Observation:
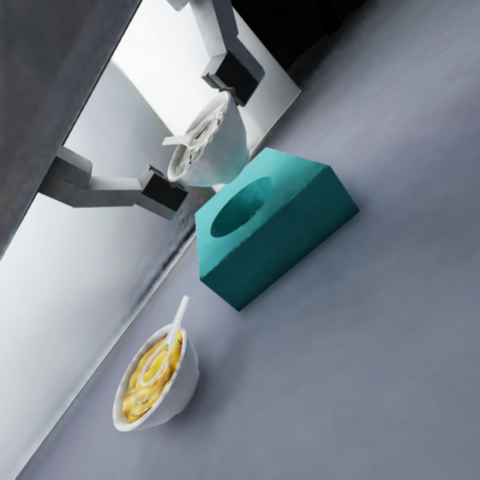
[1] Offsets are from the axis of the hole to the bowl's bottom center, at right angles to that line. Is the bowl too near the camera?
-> Yes

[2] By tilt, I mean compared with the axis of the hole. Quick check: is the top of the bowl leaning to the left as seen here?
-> Yes.

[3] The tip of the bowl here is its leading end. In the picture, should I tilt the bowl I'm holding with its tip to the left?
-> Yes

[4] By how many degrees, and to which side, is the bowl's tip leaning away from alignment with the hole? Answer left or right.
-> 11 degrees, right

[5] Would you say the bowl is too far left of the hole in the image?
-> No

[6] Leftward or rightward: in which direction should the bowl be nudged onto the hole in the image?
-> Leftward

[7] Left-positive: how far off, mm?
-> -10.6 mm

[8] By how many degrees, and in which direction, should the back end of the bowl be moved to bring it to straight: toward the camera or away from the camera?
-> 10°, away from the camera

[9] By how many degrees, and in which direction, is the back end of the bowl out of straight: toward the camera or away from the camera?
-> 10°, toward the camera

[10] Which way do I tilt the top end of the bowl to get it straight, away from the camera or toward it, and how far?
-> Away from the camera, 10 degrees
